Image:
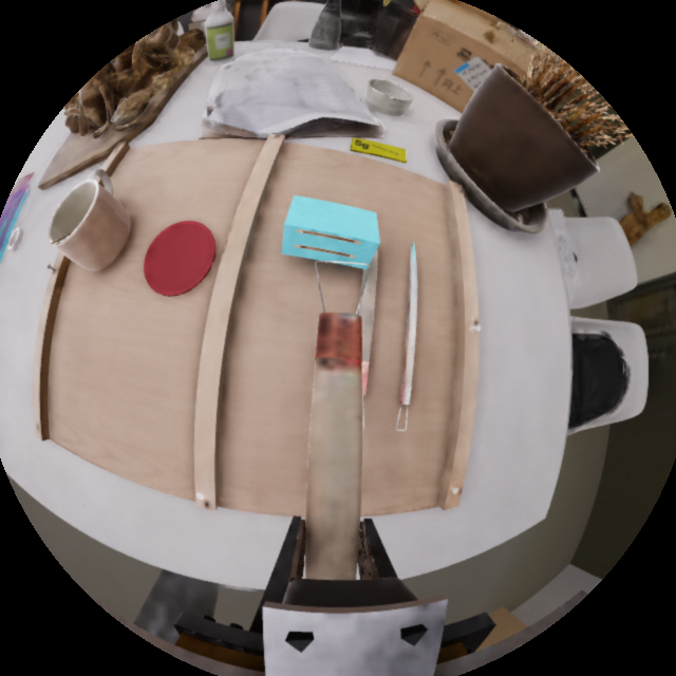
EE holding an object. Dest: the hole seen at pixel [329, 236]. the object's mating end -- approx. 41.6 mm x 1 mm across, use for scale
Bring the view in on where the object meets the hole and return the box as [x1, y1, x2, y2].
[190, 130, 550, 490]
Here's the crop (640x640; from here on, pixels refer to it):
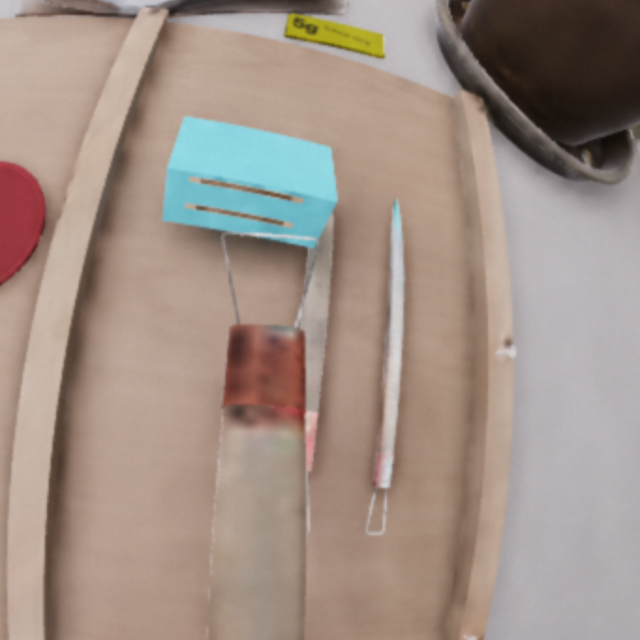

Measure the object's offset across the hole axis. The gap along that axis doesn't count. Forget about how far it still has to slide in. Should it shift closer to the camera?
Yes

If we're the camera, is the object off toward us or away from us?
away from us

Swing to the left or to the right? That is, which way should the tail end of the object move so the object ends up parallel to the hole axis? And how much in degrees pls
0 degrees

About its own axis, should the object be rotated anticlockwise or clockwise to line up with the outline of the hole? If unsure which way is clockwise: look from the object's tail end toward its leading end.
Clockwise

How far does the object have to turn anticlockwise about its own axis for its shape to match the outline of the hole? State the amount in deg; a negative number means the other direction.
-10
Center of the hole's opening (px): [247, 189]
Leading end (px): [271, 234]
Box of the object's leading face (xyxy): [223, 230, 318, 239]
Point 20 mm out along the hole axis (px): [244, 218]
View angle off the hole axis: 39 degrees
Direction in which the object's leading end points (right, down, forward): [0.04, -0.89, 0.46]
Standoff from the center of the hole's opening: 25.2 mm
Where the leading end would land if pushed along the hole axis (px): [272, 196]
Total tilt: 0 degrees
